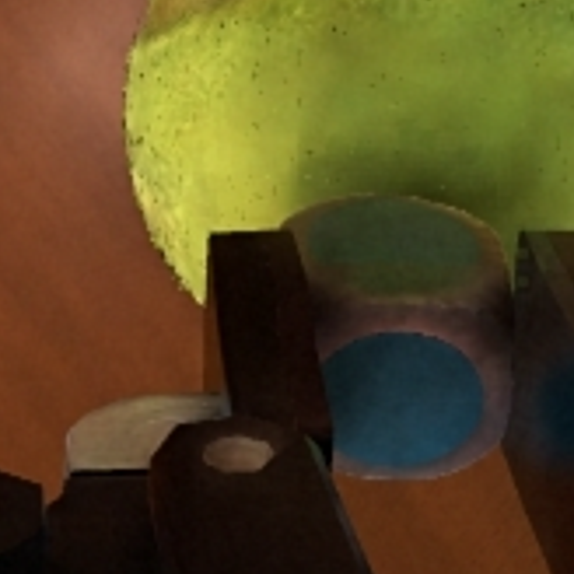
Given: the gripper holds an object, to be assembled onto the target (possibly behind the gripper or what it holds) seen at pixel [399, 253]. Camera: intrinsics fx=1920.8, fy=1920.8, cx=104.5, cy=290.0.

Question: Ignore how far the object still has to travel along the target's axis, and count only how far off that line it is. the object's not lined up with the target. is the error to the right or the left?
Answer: to the left

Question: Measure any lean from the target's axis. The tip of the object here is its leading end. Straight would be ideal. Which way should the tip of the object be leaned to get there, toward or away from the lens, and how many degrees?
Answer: Toward the lens, 3°

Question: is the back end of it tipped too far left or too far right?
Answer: right

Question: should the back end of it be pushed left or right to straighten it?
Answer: left

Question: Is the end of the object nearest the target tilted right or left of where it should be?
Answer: left

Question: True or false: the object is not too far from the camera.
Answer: True

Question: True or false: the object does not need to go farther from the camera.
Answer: False

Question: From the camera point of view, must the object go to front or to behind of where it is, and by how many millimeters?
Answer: To behind, 1.2 mm
